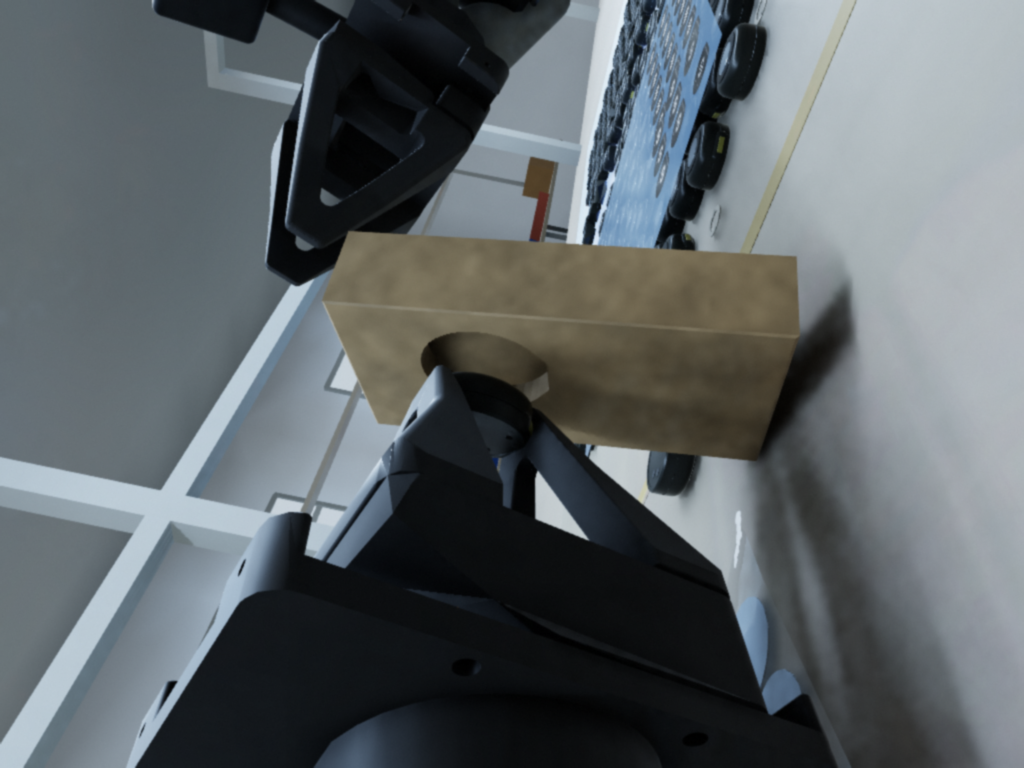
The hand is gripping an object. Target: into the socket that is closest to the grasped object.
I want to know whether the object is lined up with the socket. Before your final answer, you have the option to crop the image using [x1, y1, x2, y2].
[330, 230, 600, 500]
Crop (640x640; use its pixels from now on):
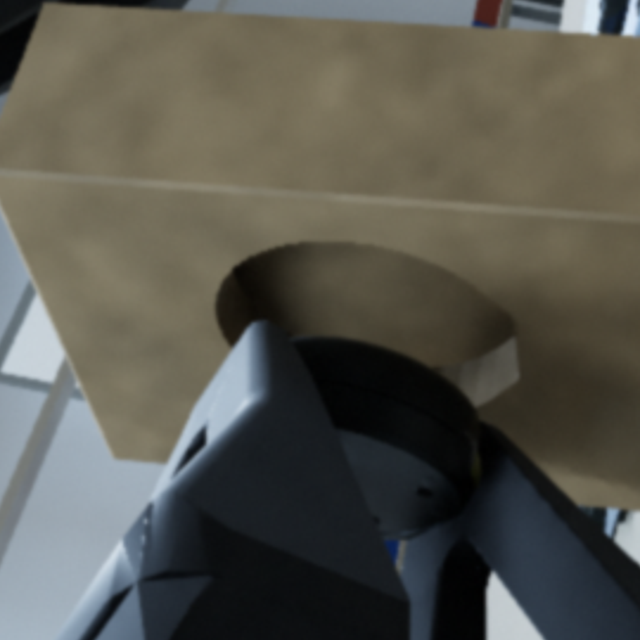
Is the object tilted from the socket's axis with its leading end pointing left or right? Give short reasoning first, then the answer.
Leading end at (362, 382)
10 mm back along its center line: (341, 462)
If it were straight, that would be at (345, 459)
The difference has a component of 2.9 px left
At about 9.21 px/mm, that's 2.9 / 9.21 = 0.3 mm
Its rear end leans asin(0.3 / 10) = 2° that way, so its leading end points right
=> Right
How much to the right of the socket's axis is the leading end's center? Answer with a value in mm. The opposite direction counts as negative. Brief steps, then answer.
Leading end at (362, 382), socket at (368, 336)
Gap along the axis ≈ 6.3 mm
Pushed straight in, it lands at (372, 336)
Its miss has a component of 3.4 px right
Scale that way ≈ 8.84 px/mm
Offset = 3.4 / 8.84 = 0.4 mm
=> 0.4
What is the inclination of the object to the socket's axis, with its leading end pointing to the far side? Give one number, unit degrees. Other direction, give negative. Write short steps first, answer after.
If it were straight, the object would be seen about 58° from end-on
It's seen about 64° from end-on
Its rear end leans 64 - 58 = 6° to the far side, so its leading end points to the near side
=> -6
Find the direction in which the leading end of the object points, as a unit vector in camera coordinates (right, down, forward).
[0.21, -0.87, 0.45]
